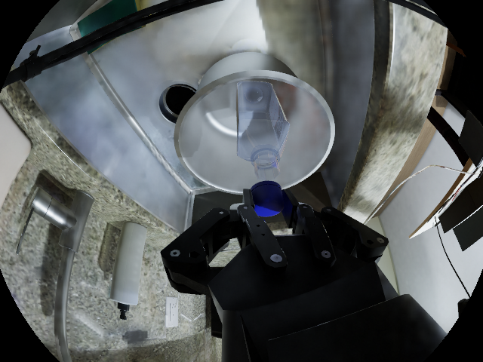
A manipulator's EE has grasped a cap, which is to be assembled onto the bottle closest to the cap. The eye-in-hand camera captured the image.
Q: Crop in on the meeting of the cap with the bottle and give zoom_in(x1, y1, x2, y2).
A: zoom_in(230, 130, 330, 230)
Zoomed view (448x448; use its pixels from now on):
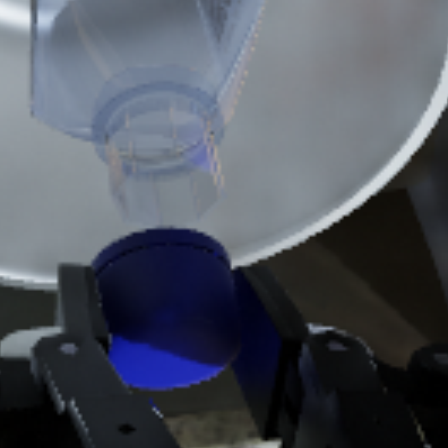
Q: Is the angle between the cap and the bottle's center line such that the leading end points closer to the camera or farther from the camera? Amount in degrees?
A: farther, 4°
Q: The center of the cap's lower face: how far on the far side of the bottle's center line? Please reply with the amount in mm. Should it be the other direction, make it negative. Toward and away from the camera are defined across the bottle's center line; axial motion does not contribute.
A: 8
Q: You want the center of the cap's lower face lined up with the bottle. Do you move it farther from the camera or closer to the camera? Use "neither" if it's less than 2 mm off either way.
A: closer
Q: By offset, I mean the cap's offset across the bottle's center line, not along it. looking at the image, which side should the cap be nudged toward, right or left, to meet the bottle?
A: right
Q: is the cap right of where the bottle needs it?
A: no
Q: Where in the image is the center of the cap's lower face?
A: (159, 273)
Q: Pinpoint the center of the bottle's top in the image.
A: (169, 198)
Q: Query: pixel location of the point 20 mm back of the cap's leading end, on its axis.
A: (169, 350)
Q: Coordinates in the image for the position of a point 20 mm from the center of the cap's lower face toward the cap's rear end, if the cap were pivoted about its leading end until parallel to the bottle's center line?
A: (170, 353)
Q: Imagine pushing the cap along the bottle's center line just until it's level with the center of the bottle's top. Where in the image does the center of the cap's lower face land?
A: (152, 222)
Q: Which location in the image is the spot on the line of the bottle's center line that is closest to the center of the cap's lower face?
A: (178, 250)
